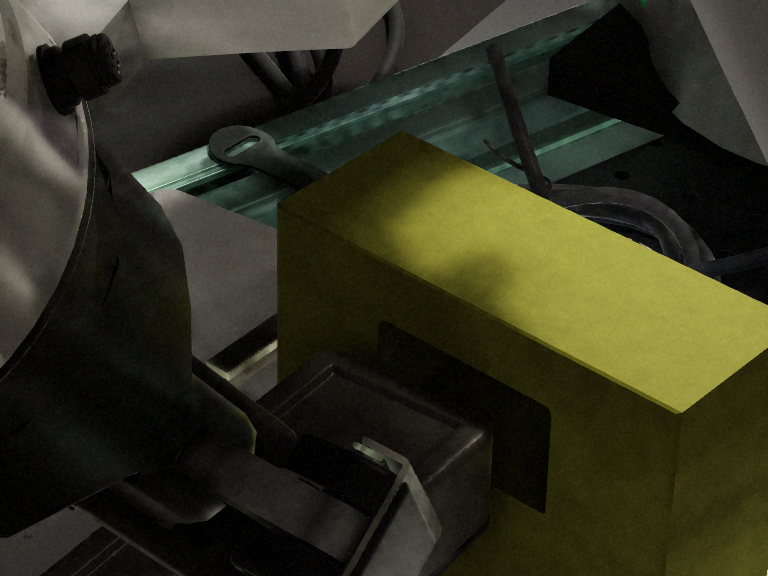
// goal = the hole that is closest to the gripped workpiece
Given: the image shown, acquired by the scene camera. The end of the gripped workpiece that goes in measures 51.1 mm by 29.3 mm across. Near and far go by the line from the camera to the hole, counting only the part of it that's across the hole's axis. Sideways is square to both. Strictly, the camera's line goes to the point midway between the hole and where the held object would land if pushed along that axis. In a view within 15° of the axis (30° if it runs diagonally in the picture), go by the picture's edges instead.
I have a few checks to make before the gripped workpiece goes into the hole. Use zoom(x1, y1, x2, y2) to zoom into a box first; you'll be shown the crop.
zoom(250, 146, 680, 576)
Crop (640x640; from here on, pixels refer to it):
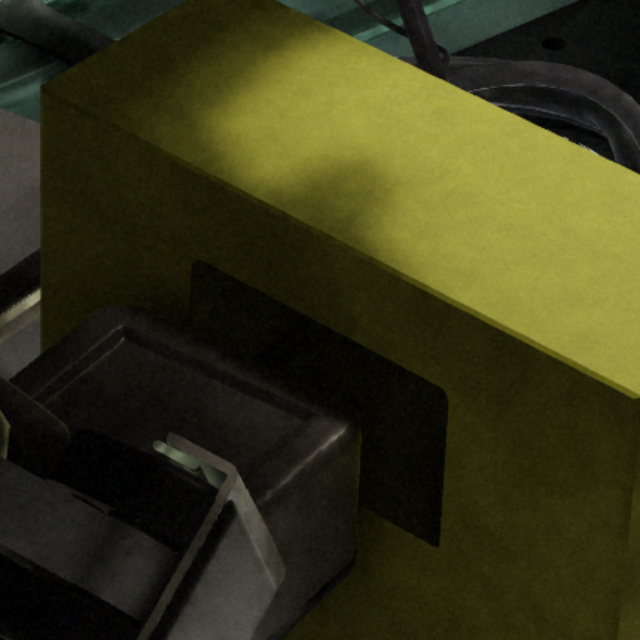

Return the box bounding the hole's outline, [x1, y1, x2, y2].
[183, 252, 450, 549]

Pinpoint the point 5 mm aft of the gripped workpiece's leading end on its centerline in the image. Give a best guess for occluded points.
[223, 434]

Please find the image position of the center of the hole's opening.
[312, 399]

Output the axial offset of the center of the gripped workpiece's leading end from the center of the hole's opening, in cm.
0.38 cm

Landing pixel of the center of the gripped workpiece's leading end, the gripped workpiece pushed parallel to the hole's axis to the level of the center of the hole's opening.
[258, 407]

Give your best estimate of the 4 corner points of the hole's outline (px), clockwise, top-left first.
[186, 252], [450, 392], [438, 549], [183, 406]

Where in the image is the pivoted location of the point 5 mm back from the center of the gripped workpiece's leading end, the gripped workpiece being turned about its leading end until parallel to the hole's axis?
[221, 432]

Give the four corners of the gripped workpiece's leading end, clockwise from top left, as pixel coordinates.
[127, 292], [364, 399], [359, 544], [128, 435]

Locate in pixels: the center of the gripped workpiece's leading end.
[242, 418]

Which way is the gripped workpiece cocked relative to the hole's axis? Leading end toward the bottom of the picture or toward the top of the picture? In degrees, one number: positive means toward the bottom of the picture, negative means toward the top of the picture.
-5.0

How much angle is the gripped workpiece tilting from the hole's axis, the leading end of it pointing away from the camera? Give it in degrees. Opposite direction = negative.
2.1

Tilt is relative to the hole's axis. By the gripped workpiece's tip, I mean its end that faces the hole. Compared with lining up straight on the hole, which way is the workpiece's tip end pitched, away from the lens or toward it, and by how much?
Away from the lens, 2.1°

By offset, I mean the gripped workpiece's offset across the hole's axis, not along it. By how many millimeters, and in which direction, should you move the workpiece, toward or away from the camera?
12.0 mm toward the camera

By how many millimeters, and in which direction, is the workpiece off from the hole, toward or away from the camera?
12.0 mm away from the camera

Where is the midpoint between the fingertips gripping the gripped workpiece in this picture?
[35, 611]

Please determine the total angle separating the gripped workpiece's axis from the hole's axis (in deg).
5.4°
